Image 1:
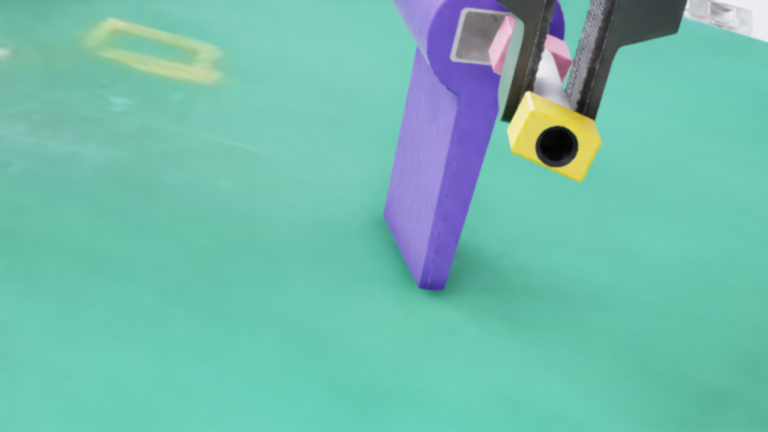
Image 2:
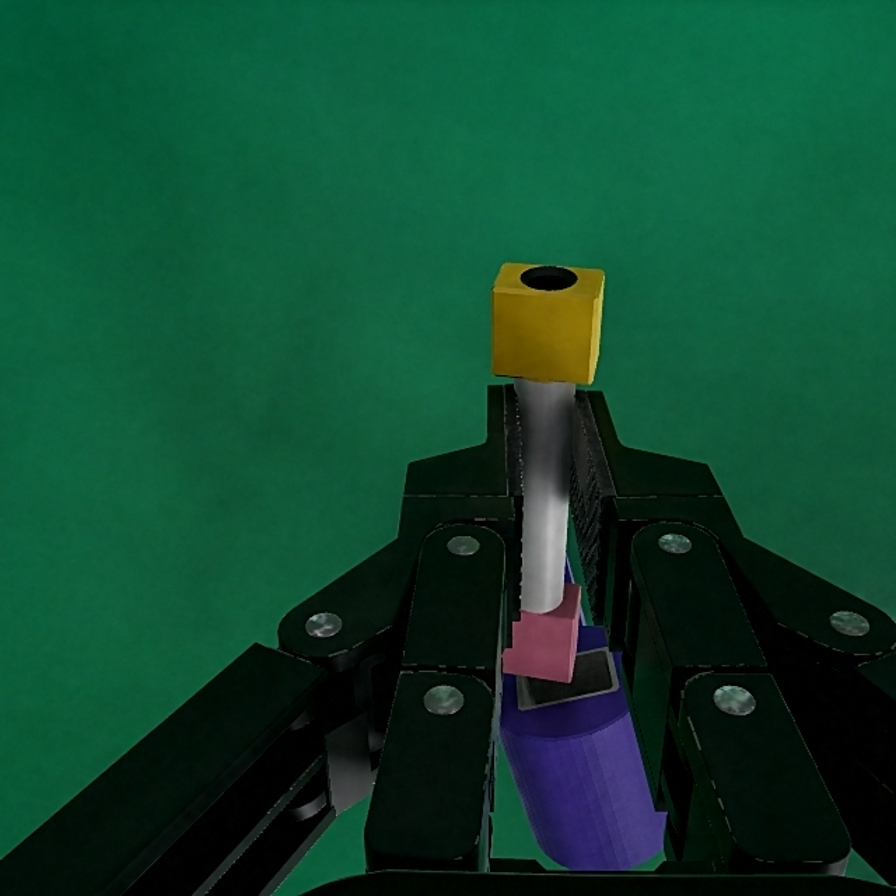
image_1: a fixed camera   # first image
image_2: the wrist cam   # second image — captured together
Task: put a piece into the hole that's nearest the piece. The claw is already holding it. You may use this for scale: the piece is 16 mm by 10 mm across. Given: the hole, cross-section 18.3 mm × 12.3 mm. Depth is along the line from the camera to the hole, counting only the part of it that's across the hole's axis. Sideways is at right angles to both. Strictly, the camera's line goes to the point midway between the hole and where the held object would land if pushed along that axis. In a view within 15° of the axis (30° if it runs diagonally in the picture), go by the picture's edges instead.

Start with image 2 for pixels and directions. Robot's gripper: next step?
Swing the piece's back end 14° left and 11° away from the camera, pivoting on its leading end. Roll it 14° counterclockwise, as seen from its back end. Move the piece 5.1 mm right and 1.3 mm away from the camera. Then slide it straight in.
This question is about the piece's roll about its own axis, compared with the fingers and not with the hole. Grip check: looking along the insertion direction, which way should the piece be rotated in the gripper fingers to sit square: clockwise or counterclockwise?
Counterclockwise
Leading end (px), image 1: [527, 47]
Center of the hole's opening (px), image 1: [496, 38]
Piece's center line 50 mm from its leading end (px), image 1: [543, 103]
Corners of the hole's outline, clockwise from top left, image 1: [466, 10], [539, 18], [526, 65], [454, 58]
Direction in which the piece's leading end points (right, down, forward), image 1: [-0.02, -0.30, 0.95]
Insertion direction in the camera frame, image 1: [-0.24, -0.48, 0.85]
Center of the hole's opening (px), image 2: [565, 677]
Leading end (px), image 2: [534, 660]
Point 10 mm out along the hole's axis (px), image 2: [554, 640]
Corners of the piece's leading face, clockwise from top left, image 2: [499, 636], [576, 648], [570, 685], [490, 672]
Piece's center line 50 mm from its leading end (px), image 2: [541, 457]
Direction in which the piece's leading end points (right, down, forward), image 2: [0.02, 0.82, 0.57]
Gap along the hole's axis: 7.6 mm
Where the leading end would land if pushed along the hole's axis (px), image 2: [543, 688]
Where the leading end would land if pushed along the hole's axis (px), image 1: [518, 33]
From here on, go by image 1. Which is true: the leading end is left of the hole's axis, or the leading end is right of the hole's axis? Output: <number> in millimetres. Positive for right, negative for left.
4.8
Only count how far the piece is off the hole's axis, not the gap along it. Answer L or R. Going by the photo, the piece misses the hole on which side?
R
